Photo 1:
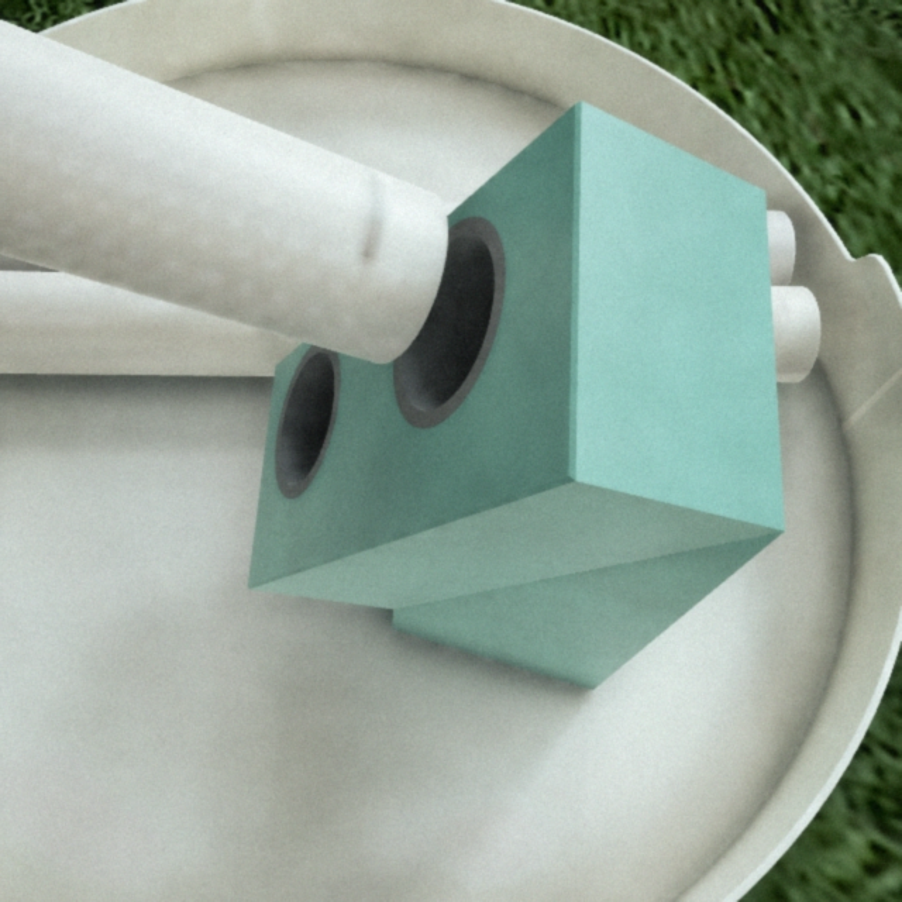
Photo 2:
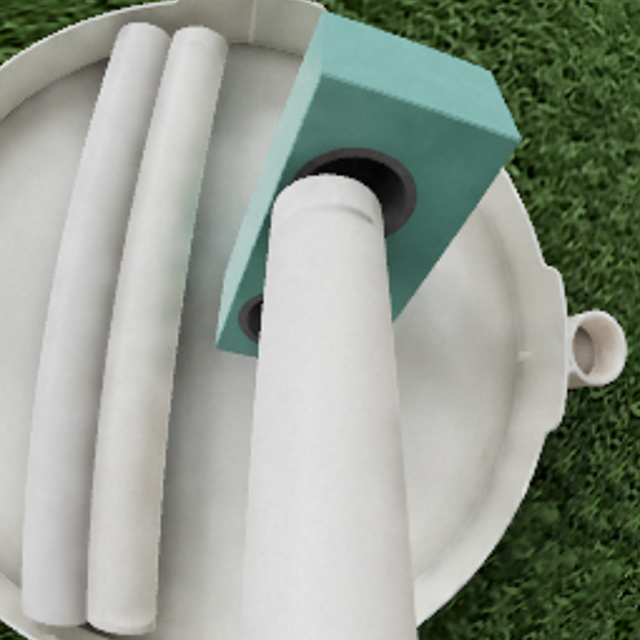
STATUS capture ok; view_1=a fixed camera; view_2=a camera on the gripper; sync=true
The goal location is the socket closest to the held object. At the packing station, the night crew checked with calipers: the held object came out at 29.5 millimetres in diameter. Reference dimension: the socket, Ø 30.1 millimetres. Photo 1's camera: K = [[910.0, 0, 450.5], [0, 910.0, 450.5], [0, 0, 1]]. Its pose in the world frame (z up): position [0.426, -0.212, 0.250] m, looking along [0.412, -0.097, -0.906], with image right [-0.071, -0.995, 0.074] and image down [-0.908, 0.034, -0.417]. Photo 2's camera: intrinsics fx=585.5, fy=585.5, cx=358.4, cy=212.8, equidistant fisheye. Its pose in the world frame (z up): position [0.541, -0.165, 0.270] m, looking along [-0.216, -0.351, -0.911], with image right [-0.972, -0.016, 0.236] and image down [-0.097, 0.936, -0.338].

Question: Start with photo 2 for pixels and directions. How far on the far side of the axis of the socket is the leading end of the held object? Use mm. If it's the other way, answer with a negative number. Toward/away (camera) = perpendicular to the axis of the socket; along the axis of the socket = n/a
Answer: -0.5
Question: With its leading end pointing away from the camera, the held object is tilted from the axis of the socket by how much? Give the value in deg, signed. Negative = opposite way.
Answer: 0
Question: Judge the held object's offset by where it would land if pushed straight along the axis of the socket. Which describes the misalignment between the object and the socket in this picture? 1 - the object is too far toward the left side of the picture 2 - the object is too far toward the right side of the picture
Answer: 1
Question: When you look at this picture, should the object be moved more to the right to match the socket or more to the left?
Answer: right
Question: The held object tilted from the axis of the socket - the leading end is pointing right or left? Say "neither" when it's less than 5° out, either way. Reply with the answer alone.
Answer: neither
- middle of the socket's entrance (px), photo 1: (444, 322)
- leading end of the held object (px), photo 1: (404, 279)
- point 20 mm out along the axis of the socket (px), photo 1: (334, 287)
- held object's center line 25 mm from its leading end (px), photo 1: (261, 230)
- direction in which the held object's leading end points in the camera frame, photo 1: [0.86, 0.21, 0.47]
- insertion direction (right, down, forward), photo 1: [0.85, 0.21, 0.48]
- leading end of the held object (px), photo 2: (327, 216)
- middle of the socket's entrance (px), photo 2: (352, 200)
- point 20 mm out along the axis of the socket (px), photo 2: (355, 251)
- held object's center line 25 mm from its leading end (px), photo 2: (326, 287)
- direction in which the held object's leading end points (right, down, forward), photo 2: [-0.03, -0.67, 0.74]
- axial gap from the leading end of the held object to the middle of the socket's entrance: 7.0 mm
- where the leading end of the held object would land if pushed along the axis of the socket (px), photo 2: (327, 199)
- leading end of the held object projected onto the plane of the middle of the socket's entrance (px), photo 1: (439, 291)
